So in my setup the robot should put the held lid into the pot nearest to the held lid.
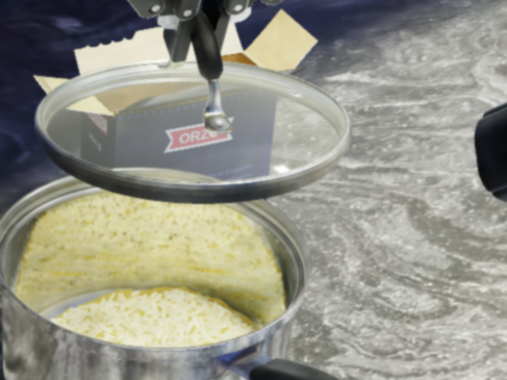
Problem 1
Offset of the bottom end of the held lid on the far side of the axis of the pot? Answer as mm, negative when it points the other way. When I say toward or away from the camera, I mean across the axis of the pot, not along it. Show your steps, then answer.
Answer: Leading end at (193,140), pot at (152,253)
Gap along the axis ≈ 71.5 mm
Pushed straight in, it lands at (184,250)
Its miss has a component of 4.8 px further from the camera
Scale that way ≈ 1.03 px/mm
Offset = 4.8 / 1.03 = 4.7 mm
So: 4.7

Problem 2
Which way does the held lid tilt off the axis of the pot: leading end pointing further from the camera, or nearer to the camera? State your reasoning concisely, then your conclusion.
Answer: If it were straight, the held lid would be seen about 59° from end-on
It's seen about 66° from end-on
Its top leans 66 - 59 = 7° further from the camera, so its leading end points nearer to the camera
So: nearer

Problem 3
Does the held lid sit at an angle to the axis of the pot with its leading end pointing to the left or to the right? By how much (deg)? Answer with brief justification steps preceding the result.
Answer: Leading end at (193,140)
50 mm back along its center line: (196,52)
If it were straight, that would be at (200,58)
The difference has a component of 4.4 px to the left
At about 1.92 px/mm, that's 4.4 / 1.92 = 2.3 mm
Its top leans asin(2.3 / 50) = 3° that way, so its leading end points to the right
So: right, 3°

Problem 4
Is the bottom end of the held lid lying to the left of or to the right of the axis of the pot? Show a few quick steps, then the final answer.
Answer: Leading end at (193,140), pot at (152,253)
Gap along the axis ≈ 71.5 mm
Pushed straight in, it lands at (184,250)
Its miss has a component of 31.0 px to the right
Scale that way ≈ 1.82 px/mm
Offset = 31.0 / 1.82 = 17.0 mm
So: right
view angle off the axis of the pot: 56°
